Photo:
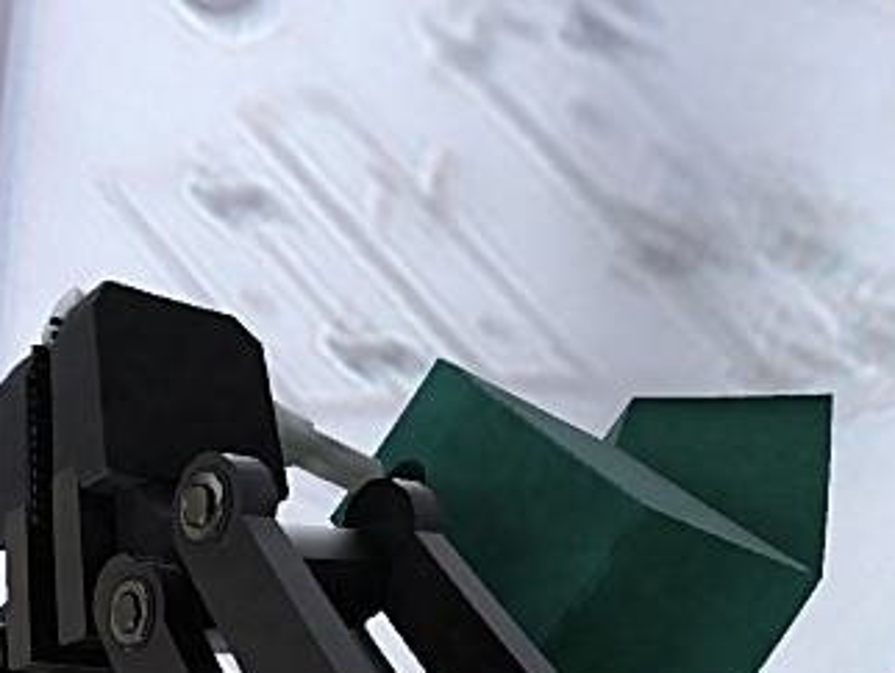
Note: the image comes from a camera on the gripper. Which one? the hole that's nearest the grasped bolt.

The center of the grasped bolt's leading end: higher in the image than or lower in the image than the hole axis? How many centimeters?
0.02 cm lower

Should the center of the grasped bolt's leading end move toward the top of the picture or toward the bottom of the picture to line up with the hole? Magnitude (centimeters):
0.02 cm up

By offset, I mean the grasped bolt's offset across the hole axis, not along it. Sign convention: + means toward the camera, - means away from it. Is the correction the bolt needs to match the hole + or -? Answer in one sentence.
The correction is -.

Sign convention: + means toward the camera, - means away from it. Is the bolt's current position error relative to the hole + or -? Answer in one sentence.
The error is +.

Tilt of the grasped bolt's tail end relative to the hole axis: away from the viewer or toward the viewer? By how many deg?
1° away

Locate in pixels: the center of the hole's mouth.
(401, 490)

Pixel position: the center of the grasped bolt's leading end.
(369, 478)

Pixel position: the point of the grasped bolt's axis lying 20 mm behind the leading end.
(215, 402)

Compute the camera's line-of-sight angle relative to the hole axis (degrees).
54

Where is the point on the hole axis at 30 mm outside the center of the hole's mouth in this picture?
(176, 384)

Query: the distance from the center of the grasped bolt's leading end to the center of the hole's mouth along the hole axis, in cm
0.64

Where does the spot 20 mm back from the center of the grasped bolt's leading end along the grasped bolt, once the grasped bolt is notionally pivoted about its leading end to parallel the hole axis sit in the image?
(215, 406)

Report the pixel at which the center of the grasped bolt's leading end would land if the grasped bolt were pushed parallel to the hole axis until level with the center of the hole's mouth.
(412, 497)
